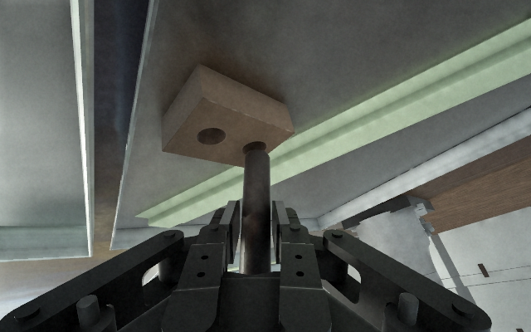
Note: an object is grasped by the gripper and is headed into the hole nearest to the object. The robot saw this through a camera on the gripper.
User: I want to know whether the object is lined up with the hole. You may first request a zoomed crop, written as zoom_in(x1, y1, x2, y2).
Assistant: zoom_in(200, 90, 380, 270)
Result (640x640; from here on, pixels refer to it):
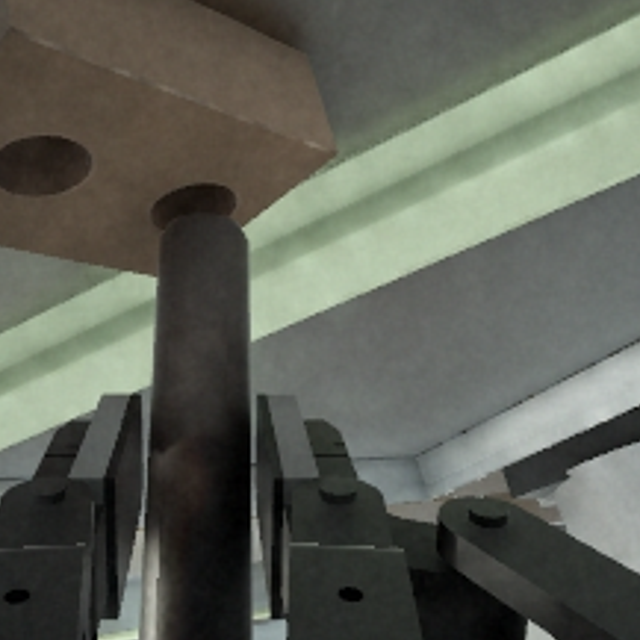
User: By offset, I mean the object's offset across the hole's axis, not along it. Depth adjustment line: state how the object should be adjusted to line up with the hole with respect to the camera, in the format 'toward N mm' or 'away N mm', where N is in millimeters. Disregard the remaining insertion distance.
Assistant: away 8.9 mm
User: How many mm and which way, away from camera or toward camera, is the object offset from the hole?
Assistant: 8.9 mm toward the camera.
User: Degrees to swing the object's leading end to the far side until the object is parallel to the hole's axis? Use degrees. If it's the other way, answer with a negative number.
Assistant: 3
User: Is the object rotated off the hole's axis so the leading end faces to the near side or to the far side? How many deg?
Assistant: Near side, 3°
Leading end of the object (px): (204, 230)
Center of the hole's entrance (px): (193, 209)
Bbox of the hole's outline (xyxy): [150, 183, 236, 232]
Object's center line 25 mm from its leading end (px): (201, 350)
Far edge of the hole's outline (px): (198, 230)
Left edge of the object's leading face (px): (163, 231)
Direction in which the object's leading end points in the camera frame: [0.01, -0.92, 0.40]
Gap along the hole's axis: 10.7 mm
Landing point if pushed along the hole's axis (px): (194, 185)
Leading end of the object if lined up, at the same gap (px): (203, 252)
